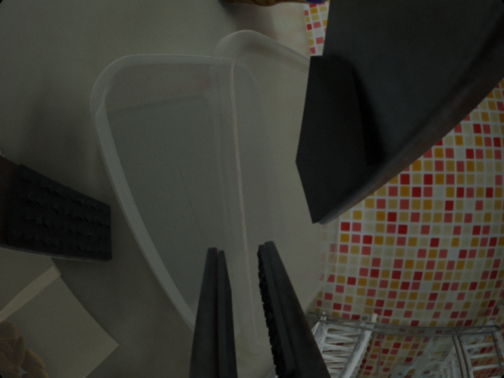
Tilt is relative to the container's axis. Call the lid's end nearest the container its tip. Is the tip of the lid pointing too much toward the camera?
No
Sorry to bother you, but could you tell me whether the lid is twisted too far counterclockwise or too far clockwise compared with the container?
Clockwise
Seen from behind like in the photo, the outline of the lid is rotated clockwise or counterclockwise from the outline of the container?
clockwise
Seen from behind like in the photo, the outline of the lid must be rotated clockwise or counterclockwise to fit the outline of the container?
counterclockwise
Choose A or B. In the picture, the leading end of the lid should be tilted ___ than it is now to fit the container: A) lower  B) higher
A
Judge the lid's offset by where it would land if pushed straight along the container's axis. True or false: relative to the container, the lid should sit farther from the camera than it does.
False
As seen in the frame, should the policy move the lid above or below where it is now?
Below
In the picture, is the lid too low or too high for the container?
It's too high in the picture.
